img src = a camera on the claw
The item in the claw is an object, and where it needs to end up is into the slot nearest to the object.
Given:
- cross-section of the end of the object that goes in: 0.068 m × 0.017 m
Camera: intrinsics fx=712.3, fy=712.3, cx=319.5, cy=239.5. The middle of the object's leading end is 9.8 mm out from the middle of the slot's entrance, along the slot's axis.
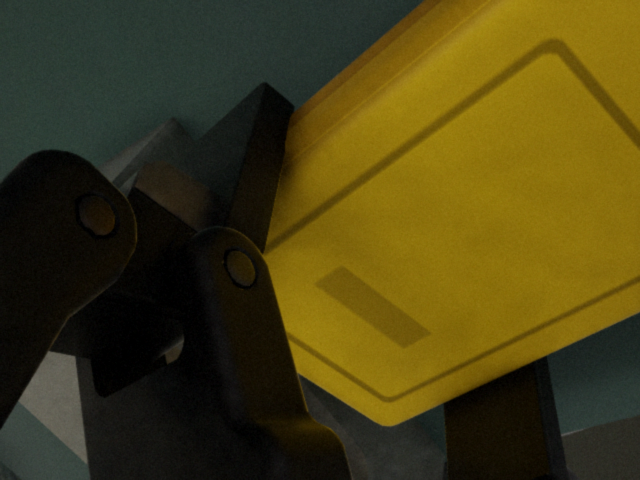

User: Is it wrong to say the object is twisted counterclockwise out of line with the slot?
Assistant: No
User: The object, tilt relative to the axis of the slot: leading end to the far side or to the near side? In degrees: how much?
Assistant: 5° to the far side
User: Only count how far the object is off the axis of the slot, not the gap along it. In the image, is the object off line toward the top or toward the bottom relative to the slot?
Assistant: Toward the top
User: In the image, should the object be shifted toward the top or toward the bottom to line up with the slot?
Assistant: Toward the bottom
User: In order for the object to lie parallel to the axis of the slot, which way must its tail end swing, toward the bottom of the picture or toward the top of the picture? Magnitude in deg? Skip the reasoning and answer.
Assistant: 7° down
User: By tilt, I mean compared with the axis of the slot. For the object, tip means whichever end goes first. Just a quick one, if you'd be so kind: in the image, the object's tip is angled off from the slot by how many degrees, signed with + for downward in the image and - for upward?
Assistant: +7°
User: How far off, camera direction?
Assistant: 4.5 mm too close to the camera.
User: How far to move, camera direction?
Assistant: 4.5 mm away from the camera.
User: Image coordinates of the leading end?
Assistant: (278, 336)
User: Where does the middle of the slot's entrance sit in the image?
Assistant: (273, 397)
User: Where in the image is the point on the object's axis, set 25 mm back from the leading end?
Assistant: (364, 283)
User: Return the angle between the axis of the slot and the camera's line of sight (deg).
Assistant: 53
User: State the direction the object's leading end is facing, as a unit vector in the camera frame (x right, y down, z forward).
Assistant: [-0.69, 0.48, 0.53]
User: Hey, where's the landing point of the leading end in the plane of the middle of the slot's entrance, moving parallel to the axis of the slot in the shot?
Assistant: (243, 350)
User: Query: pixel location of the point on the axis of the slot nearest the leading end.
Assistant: (308, 384)
